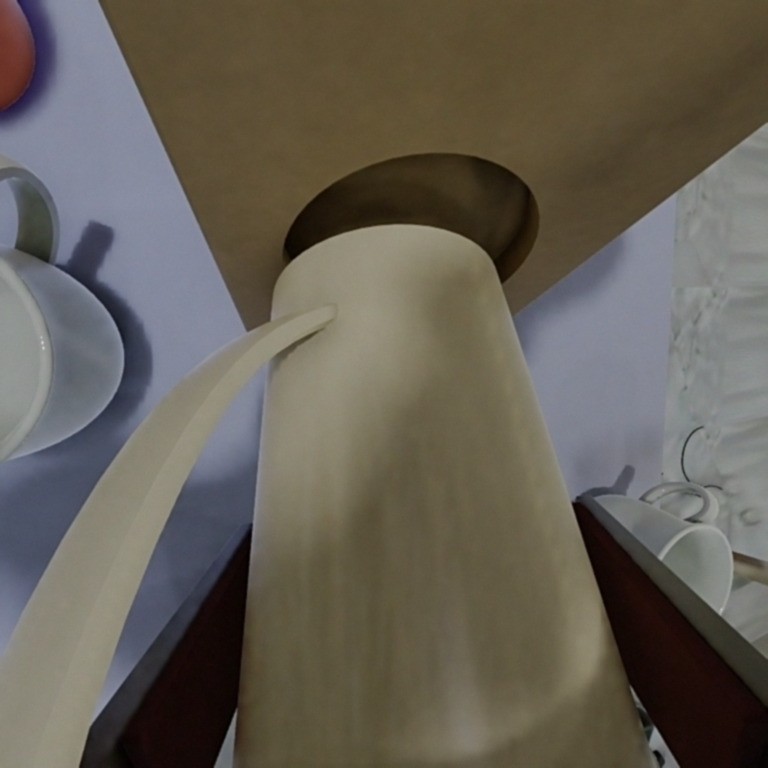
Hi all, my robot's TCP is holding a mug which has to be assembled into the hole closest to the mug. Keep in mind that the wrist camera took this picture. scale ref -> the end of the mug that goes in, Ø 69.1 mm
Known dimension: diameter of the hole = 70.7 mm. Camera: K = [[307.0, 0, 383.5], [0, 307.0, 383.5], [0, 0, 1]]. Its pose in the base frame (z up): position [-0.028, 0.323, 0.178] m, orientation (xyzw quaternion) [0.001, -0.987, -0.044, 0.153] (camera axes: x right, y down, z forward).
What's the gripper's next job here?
Tilt the mug's tail end 2° away from the camera, pivoting on its leading end. Shift the mug 8.4 mm right and 8.8 mm toward the camera. Then slide it straight in.
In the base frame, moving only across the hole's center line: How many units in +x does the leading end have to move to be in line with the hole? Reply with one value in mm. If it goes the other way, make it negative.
-4.2
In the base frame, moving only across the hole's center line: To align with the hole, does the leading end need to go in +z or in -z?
+z
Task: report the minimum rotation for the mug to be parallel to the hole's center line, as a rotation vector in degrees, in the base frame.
[-2, -1, 1]
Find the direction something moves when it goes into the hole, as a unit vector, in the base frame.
[0.02, -0.94, -0.35]
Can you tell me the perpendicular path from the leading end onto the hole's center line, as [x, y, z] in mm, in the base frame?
[-4.2, -4.1, 10.6]
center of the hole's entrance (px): (408, 270)
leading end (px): (385, 306)
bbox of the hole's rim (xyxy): [283, 153, 538, 324]
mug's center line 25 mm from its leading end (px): (393, 381)
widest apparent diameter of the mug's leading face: 225 px
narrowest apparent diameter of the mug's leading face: 125 px
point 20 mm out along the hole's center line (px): (417, 332)
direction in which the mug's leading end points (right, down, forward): [-0.10, -0.95, 0.29]
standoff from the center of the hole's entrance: 5.9 mm
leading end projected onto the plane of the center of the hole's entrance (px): (383, 290)
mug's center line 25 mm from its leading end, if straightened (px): (394, 381)
